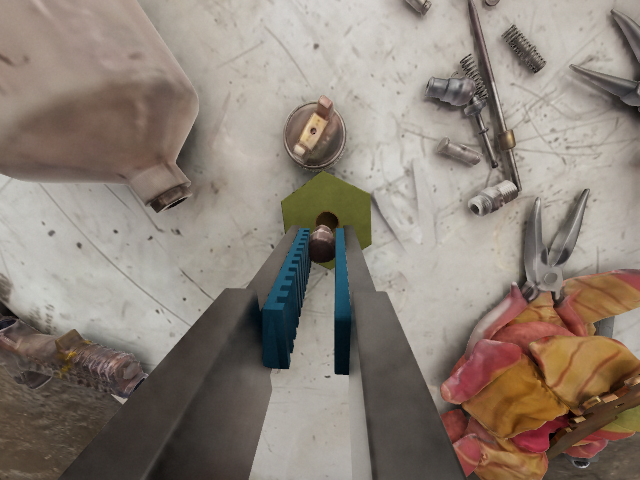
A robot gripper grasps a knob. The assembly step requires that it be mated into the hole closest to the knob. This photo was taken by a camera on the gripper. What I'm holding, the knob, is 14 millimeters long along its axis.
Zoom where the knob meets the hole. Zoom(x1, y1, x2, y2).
zoom(290, 190, 390, 290)
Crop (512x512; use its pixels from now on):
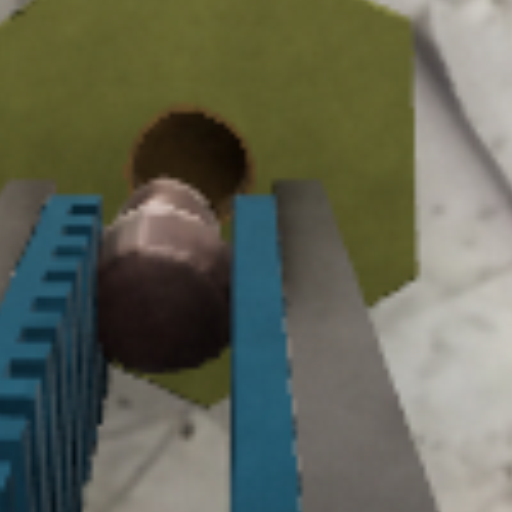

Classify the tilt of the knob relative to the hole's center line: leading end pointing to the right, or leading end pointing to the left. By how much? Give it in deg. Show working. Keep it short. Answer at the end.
Leading end at (167, 216)
10 mm back along its center line: (161, 284)
If it were straight, that would be at (163, 246)
The difference has a component of 2.2 px to the left
At about 13.49 px/mm, that's 2.2 / 13.49 = 0.2 mm
Its tail end leans asin(0.2 / 10) = 1° that way, so its leading end points to the right
Answer: 1 degree right

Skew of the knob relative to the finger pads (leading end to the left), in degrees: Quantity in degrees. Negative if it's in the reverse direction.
0

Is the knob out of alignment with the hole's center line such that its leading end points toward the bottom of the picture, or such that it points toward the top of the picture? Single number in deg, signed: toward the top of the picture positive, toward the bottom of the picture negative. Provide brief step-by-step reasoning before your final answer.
Leading end at (167, 216)
10 mm back along its center line: (161, 284)
If it were straight, that would be at (163, 246)
The difference has a component of 40.1 px toward the bottom of the picture
At about 13.01 px/mm, that's 40.1 / 13.01 = 3.1 mm
Its tail end leans asin(3.1 / 10) = 18° that way, so its leading end points toward the top of the picture
Answer: 18

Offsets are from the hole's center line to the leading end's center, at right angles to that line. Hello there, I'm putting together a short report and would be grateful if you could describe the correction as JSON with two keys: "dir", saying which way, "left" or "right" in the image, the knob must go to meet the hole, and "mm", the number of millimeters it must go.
{"dir": "right", "mm": 1.4}

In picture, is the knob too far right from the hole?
No
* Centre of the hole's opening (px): (189, 170)
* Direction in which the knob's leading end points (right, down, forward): [0.06, -0.54, 0.84]
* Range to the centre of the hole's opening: 12.2 cm

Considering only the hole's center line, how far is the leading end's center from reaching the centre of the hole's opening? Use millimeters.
Unclear from nearly end-on: roughly 25 to 39 mm. A side view would help.
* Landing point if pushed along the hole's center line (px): (176, 154)
